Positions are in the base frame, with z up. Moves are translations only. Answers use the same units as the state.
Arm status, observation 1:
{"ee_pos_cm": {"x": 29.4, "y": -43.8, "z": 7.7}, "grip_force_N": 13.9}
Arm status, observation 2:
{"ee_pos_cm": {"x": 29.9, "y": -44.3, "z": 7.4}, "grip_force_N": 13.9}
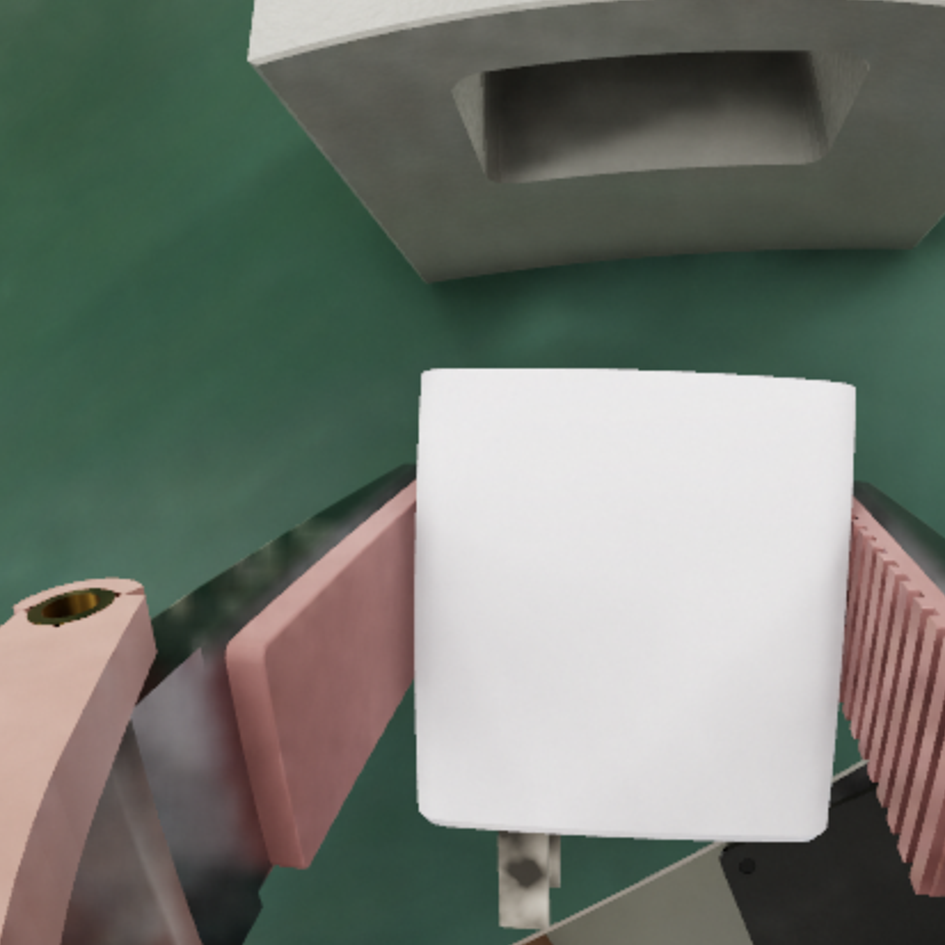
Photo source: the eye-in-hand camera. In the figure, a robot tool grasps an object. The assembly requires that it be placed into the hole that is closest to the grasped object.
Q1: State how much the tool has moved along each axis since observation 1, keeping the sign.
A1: {"x": 0.5, "y": -0.5, "z": -0.3}
